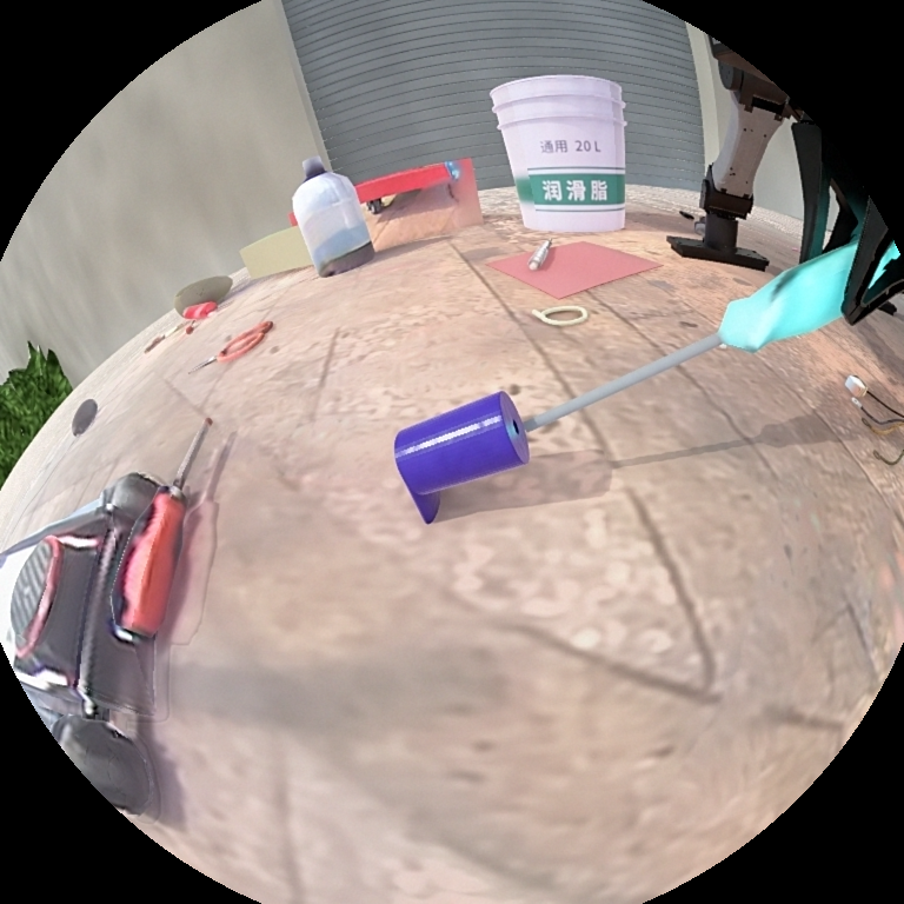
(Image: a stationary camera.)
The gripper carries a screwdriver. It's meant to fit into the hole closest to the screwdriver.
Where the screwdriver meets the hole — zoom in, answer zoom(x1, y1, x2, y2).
zoom(480, 360, 600, 480)
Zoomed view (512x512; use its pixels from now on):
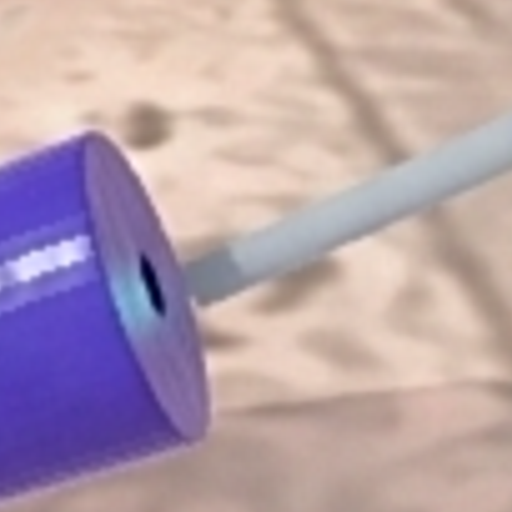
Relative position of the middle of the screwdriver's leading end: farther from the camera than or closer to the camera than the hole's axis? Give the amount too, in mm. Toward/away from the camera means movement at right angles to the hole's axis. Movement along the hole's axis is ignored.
Hard to tell from this view: somewhere between 1 mm closer and 9 mm farther. I'd look again from closer, or from another side.
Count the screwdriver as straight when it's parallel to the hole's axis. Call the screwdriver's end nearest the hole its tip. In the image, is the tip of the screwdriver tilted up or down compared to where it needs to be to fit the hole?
down
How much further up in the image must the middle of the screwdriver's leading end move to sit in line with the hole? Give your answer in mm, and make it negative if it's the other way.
2
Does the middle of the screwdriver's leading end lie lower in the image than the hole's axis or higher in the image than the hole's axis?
Lower
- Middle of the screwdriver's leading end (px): x=193, y=286
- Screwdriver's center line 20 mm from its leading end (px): x=366, y=208
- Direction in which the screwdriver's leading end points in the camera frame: [-0.79, 0.37, 0.49]
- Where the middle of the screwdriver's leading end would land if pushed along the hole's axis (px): x=168, y=294
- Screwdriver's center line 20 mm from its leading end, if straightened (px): x=375, y=225
